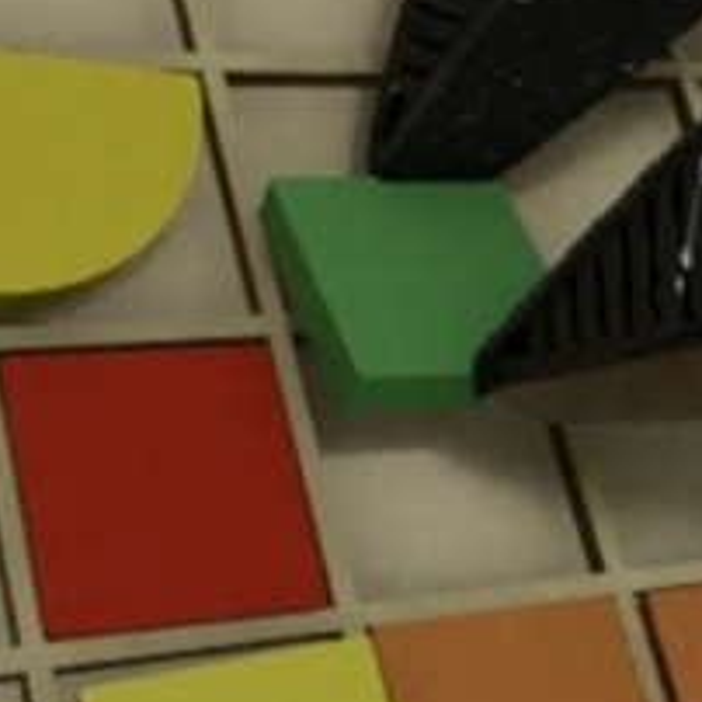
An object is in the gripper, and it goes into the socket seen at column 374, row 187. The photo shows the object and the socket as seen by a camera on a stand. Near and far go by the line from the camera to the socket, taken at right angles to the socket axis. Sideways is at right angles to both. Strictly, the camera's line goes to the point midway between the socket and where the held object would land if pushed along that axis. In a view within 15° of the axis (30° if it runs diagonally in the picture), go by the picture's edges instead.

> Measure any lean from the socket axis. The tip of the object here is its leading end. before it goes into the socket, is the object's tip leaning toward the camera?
yes

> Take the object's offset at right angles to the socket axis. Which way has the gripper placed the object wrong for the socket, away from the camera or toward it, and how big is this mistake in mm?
Toward the camera, 11.9 mm.

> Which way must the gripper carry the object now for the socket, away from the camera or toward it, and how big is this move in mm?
Away from the camera, 11.9 mm.

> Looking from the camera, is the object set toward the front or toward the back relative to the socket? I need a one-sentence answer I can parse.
It is set toward the front.

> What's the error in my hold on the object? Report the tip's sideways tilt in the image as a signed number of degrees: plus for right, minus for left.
11°

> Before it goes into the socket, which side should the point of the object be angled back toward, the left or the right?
It should be angled back toward the left.

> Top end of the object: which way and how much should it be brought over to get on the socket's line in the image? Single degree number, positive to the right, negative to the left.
11°

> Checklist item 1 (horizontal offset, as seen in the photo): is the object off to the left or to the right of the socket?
Right

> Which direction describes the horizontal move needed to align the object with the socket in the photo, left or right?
Left

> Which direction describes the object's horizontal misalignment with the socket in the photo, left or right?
Right
